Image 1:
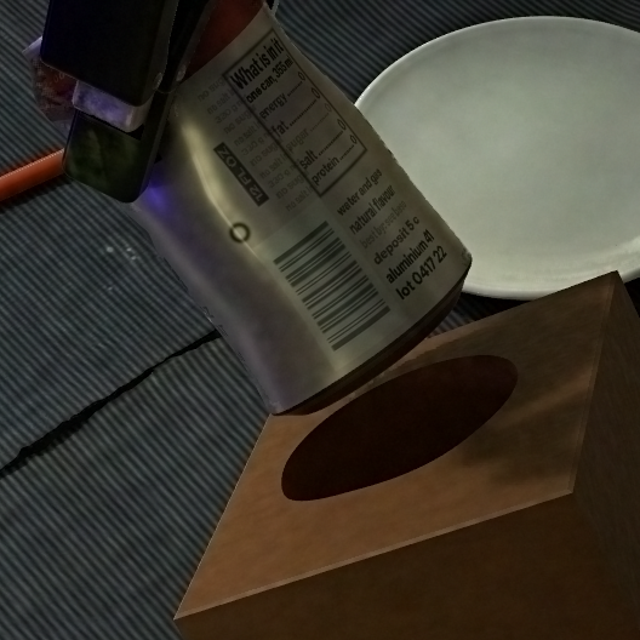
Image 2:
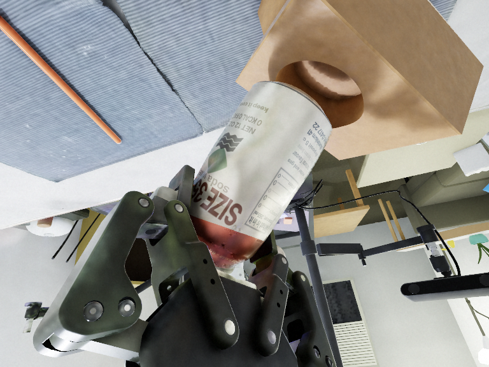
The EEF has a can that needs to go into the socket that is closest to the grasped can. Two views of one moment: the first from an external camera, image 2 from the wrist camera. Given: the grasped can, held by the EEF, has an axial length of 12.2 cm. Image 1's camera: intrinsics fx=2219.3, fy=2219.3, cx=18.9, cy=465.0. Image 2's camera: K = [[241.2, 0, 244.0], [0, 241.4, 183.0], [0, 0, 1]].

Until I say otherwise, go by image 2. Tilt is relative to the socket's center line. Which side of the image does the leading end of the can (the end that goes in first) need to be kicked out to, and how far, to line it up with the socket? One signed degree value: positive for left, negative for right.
6°
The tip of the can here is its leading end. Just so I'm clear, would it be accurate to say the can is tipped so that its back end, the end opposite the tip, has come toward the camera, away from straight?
No
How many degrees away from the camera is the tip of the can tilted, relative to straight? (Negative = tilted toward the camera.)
-11°
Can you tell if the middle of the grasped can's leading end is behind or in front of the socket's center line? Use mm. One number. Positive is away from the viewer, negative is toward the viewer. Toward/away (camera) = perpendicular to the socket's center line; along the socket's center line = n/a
-5.7
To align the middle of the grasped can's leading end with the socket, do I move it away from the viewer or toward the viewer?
Away
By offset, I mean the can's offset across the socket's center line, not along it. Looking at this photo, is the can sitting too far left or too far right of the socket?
It's sitting too far left.
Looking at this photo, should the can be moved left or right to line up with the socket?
It should be moved right.
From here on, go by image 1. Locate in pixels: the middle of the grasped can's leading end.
(380, 352)
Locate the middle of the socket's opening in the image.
(394, 426)
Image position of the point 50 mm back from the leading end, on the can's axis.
(266, 207)
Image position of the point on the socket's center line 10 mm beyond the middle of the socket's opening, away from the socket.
(378, 395)
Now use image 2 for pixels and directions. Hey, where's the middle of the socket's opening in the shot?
(316, 100)
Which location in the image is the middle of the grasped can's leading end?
(296, 107)
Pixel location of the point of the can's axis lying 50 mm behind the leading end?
(258, 164)
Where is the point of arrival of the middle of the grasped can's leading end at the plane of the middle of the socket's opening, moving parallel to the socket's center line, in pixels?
(305, 89)
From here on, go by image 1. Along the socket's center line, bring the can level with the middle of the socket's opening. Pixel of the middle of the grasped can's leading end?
(406, 404)
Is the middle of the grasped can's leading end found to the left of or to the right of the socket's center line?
Right
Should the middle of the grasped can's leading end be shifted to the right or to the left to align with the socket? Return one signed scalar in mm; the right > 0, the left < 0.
-5.6
